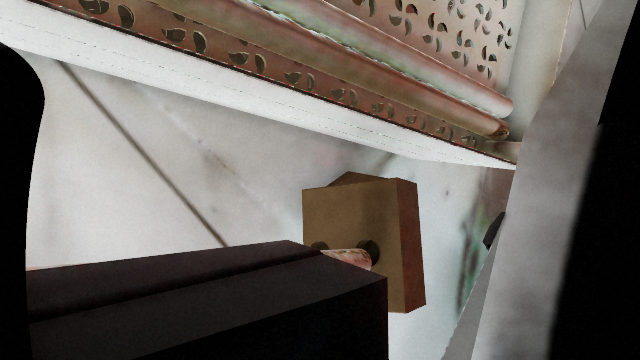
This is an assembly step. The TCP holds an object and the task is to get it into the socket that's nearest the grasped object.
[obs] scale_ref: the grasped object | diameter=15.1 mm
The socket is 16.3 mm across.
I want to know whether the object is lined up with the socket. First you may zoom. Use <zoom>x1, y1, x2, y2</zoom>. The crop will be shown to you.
<zoom>320, 200, 420, 300</zoom>
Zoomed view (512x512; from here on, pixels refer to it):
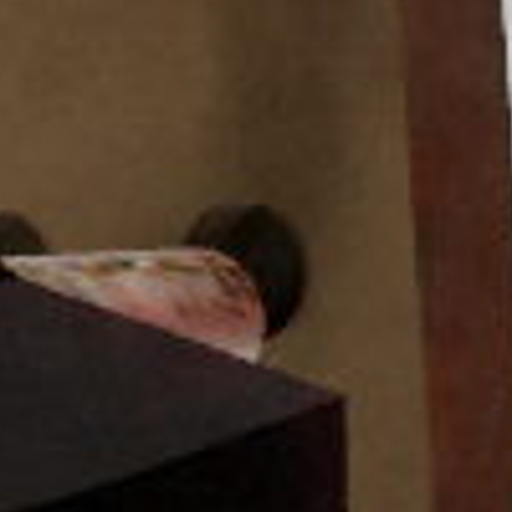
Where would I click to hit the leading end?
(201, 319)
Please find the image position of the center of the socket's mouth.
(240, 271)
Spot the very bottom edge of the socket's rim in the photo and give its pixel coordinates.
(250, 343)
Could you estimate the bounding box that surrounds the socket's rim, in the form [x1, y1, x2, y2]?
[178, 199, 305, 343]
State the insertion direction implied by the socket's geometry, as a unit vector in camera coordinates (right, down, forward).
[0.55, 0.12, 0.82]
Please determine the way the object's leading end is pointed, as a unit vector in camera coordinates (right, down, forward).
[0.54, 0.12, 0.83]
